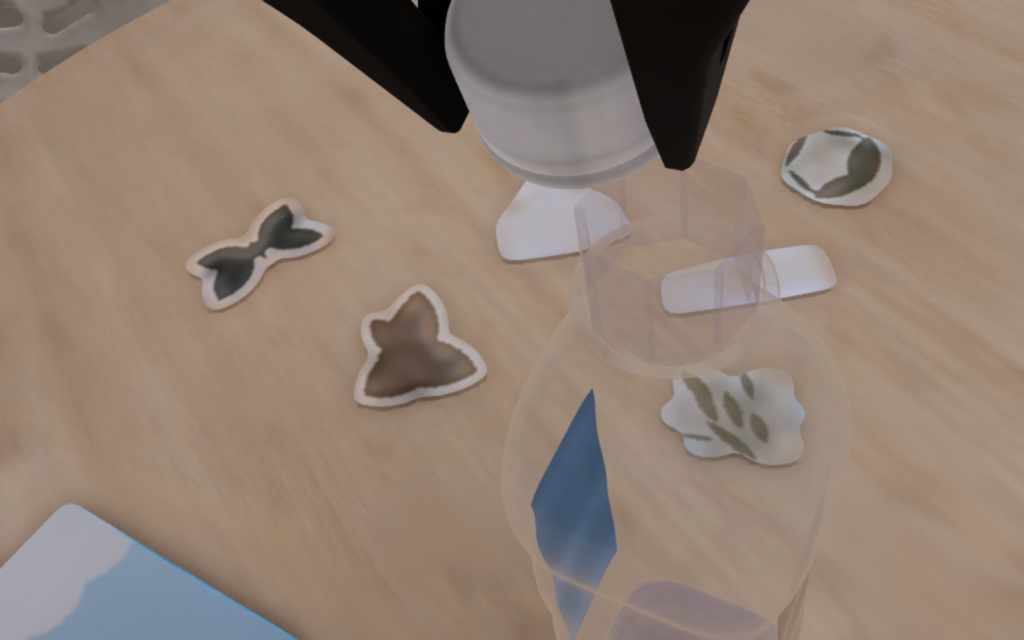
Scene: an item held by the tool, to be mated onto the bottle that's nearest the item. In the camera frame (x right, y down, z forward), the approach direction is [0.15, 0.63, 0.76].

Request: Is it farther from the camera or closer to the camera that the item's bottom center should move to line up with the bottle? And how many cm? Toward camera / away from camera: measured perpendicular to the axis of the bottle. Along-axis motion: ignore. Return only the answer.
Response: 1.83 cm closer
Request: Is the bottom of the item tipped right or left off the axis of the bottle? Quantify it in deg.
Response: 4.1° right
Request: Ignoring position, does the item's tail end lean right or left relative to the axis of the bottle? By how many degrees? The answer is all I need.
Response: 4.1° left
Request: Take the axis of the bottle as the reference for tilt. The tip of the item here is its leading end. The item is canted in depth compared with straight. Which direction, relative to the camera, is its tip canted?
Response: Away from the camera
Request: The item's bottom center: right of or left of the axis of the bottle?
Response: Left
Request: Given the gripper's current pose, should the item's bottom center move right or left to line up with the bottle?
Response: Right
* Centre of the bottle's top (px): (666, 216)
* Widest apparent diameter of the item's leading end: 209 px
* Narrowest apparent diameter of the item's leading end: 162 px
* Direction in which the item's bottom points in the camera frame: [0.23, 0.43, 0.87]
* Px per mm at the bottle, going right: 7.1
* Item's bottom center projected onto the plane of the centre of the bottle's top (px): (588, 141)
